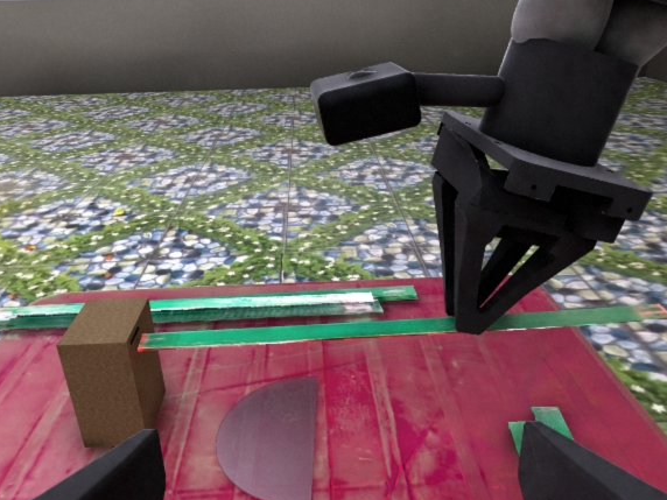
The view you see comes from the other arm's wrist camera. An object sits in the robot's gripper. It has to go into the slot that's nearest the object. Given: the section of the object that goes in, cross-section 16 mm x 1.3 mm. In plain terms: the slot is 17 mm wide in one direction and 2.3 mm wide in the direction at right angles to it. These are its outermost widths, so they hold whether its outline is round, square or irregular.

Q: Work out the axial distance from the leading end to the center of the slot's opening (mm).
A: 2.5 mm

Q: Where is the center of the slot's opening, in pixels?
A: [134, 335]

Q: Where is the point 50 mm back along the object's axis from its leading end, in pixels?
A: [236, 336]

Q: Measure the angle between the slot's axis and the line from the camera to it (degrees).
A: 73°

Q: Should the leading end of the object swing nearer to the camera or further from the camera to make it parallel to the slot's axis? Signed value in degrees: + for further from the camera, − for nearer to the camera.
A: 4

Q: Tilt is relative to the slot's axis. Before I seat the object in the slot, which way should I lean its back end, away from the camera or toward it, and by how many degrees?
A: Toward the camera, by 4 degrees.

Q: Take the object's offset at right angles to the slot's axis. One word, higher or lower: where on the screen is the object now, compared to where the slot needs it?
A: lower

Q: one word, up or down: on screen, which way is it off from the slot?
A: down

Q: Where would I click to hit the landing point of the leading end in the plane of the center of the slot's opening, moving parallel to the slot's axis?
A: [135, 342]

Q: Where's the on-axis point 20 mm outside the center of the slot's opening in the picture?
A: [173, 333]

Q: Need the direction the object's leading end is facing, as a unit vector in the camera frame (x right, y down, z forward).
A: [-0.99, 0.05, -0.10]

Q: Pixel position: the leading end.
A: [139, 342]

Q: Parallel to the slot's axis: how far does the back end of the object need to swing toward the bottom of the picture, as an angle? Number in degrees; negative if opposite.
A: 1

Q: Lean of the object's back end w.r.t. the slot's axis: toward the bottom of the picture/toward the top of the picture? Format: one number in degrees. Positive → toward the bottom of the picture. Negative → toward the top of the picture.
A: -1
